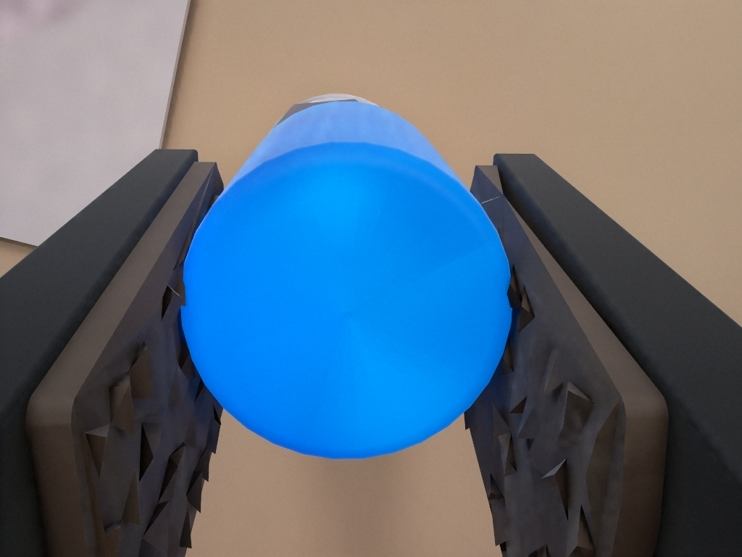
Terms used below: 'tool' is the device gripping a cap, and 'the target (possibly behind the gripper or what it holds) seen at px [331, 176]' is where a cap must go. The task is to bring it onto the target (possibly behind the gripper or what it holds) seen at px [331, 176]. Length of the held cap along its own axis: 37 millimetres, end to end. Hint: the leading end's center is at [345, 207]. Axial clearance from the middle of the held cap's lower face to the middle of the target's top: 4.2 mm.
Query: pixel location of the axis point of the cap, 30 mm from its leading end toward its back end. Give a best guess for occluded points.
[347, 284]
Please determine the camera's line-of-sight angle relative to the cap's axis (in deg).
12°
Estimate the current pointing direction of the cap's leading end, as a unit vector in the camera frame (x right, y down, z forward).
[-0.03, -0.29, 0.96]
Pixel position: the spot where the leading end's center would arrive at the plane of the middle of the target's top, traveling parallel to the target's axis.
[346, 205]
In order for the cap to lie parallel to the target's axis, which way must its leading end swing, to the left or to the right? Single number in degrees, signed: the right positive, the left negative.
1
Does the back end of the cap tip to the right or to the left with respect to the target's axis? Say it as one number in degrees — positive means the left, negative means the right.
-1
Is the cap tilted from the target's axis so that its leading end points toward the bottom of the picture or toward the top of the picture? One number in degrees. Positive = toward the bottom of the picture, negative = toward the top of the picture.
-9
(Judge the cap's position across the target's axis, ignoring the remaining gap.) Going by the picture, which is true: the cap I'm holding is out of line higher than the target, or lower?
lower
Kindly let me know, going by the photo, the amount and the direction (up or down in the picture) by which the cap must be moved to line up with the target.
Up, 3.4 mm
